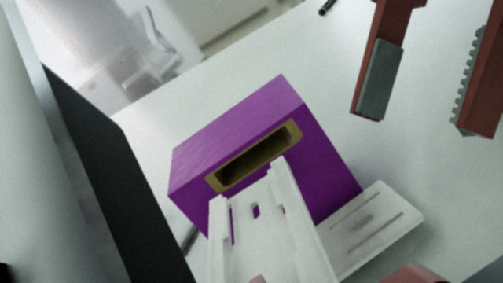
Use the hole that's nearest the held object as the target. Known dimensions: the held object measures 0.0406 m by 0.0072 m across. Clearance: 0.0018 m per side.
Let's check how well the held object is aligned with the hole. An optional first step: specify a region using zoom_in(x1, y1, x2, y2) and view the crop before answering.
zoom_in(120, 3, 400, 283)
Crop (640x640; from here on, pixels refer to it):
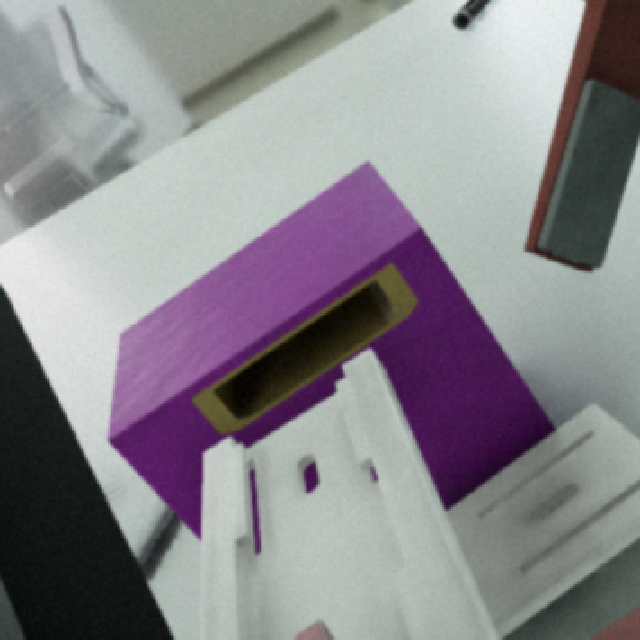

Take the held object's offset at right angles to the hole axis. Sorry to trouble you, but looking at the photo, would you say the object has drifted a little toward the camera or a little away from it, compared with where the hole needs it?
away

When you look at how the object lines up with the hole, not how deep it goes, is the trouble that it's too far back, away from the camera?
Yes

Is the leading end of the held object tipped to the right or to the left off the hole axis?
Right

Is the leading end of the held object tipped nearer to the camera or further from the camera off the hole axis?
Further

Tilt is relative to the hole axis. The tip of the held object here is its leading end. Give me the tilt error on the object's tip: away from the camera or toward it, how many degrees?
Away from the camera, 3.2°

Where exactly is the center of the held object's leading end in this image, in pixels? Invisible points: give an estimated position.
(294, 412)

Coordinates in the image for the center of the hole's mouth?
(306, 353)

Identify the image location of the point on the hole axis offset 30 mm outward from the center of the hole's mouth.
(326, 417)

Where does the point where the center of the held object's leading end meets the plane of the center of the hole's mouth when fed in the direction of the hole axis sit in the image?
(282, 365)

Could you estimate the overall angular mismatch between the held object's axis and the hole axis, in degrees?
3.6
